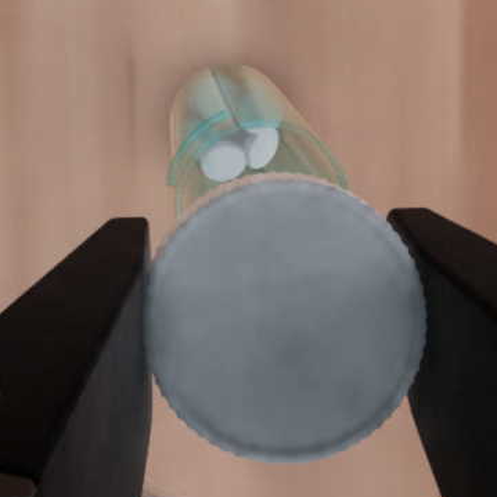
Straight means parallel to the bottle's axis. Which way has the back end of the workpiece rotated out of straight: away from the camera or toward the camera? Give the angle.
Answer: Toward the camera, 8°
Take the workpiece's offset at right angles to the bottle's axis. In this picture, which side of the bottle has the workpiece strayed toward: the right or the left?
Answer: It has strayed toward the left.
